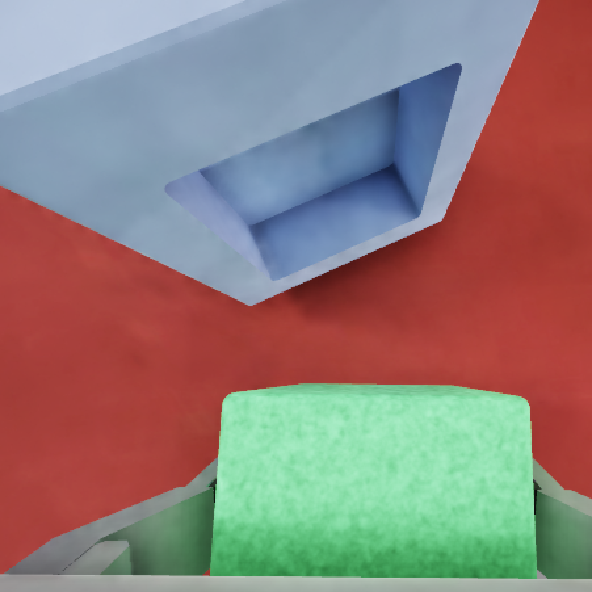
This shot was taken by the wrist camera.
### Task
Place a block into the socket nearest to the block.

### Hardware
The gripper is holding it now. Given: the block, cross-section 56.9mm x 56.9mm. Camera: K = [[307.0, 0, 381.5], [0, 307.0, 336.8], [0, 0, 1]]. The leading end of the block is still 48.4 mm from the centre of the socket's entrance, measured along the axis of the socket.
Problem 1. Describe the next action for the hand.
Tilt the block's back end 26° right and 2° away from the camera, pivoting on its leading end. Move the block 0.0109 m right and 0.0052 m towards the camera. Then push it straight in.
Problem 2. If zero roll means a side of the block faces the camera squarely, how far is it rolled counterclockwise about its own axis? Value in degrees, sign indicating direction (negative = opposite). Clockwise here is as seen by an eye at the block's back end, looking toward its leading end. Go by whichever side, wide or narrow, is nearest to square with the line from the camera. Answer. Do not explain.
0
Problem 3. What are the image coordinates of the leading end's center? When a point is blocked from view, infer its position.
[377, 387]
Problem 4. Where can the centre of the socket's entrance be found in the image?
[337, 207]
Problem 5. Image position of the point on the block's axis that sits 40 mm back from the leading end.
[375, 545]
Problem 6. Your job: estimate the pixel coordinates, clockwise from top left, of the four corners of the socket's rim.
[158, 186], [465, 59], [419, 216], [273, 281]
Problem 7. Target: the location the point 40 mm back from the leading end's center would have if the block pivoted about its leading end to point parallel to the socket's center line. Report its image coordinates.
[442, 527]
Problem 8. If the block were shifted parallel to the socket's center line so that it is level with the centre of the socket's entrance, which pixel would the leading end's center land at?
[305, 232]
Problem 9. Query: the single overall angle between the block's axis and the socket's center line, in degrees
26°
